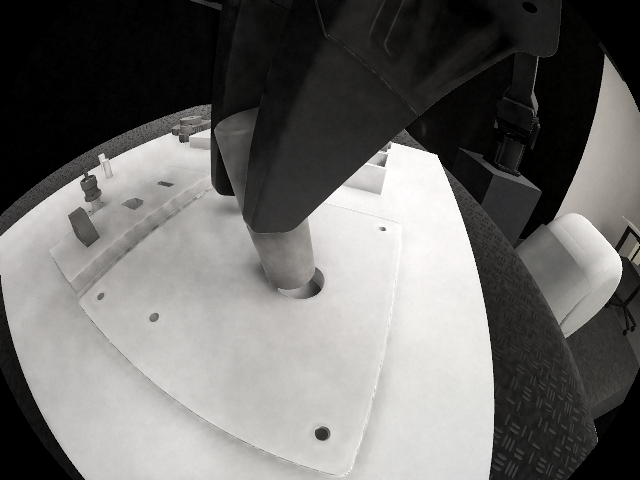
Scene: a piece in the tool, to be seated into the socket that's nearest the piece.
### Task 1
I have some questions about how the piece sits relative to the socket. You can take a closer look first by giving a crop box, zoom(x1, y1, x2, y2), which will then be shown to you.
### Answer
zoom(220, 190, 370, 340)
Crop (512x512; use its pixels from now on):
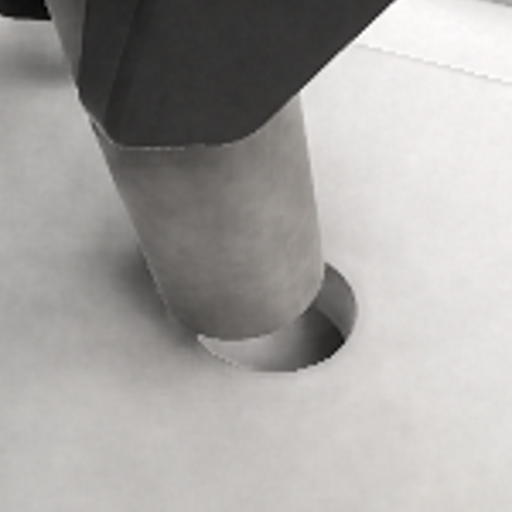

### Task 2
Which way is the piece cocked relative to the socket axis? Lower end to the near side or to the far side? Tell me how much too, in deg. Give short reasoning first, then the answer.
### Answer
If it were straight, the piece would be seen about 44° from end-on
It's seen about 37° from end-on
Its upper end leans 44 - 37 = 7° to the near side, so its lower end points to the far side
Answer: 7 degrees to the far side

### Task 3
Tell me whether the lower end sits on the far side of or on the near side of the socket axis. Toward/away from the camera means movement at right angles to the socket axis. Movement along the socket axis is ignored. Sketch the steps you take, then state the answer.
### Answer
Lower end at [242, 271], socket at [272, 304]
Gap along the axis ≈ 6.6 mm
Pushed straight in, it lands at [242, 317]
Its miss has a component of 13.5 px to the near side
Scale that way ≈ 7.34 px/mm
Offset = 13.5 / 7.34 = 1.8 mm
Answer: Near side

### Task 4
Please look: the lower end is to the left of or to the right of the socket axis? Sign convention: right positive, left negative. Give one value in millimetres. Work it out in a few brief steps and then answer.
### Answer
Lower end at [242, 271], socket at [272, 304]
Gap along the axis ≈ 6.6 mm
Pushed straight in, it lands at [242, 317]
Its miss has a component of 30.1 px left
Scale that way ≈ 9.81 px/mm
Offset = 30.1 / 9.81 = 3.1 mm
Answer: -3.1

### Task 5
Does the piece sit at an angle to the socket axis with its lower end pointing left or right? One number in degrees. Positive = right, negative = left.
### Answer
9

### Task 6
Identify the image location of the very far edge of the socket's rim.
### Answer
[272, 245]

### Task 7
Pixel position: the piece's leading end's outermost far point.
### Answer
[242, 208]

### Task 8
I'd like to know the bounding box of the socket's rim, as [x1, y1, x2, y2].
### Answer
[188, 246, 355, 371]

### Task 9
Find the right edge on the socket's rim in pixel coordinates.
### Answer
[356, 305]

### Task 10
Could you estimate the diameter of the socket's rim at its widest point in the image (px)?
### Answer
167

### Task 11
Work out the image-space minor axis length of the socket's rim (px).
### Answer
124

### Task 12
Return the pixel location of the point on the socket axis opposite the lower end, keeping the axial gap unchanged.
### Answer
[274, 259]

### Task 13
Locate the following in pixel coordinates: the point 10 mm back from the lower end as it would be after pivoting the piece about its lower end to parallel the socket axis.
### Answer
[242, 191]
